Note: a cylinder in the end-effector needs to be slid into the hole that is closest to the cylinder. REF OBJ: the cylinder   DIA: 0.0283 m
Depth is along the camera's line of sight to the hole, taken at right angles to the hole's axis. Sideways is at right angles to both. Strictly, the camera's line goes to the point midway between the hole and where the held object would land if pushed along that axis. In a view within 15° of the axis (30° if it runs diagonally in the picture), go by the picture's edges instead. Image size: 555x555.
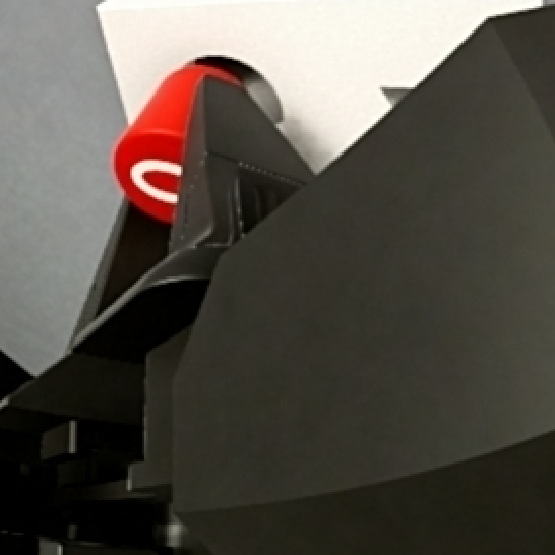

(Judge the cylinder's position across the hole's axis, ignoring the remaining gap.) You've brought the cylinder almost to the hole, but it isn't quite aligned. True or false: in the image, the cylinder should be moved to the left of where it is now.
False
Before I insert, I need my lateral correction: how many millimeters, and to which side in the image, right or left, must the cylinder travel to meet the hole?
3.4 mm, right
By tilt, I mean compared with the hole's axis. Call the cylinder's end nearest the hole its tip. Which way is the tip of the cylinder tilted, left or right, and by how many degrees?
Left, 5 degrees
